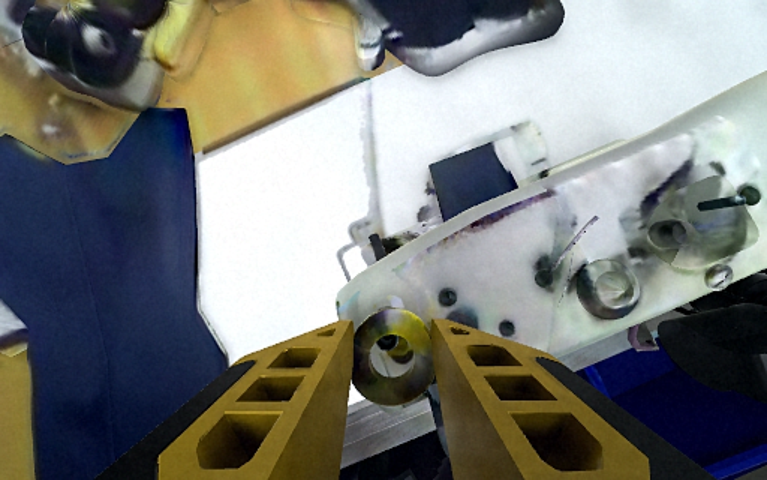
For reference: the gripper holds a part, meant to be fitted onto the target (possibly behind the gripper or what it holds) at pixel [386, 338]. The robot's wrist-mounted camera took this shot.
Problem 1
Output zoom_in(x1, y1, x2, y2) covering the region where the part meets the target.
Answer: zoom_in(300, 280, 450, 430)
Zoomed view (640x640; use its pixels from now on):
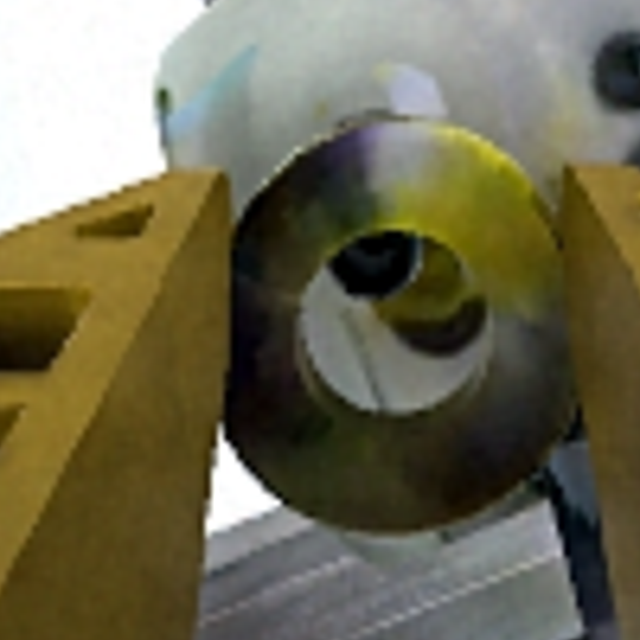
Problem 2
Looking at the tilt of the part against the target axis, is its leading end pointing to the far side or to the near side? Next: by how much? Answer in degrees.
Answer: far side, 2 degrees
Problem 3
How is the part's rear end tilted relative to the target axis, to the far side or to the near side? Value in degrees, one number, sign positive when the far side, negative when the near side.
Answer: -2
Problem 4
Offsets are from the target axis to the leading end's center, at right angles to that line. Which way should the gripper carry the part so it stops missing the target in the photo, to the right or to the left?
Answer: It should carry it to the left.
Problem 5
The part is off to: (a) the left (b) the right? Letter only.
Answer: b
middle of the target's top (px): (370, 248)
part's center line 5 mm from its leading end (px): (390, 331)
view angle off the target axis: 19 degrees
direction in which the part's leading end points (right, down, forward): [0.04, 0.11, 0.99]
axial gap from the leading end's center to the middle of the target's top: 9.3 mm
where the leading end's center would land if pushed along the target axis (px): (391, 274)
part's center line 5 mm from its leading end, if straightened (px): (390, 332)
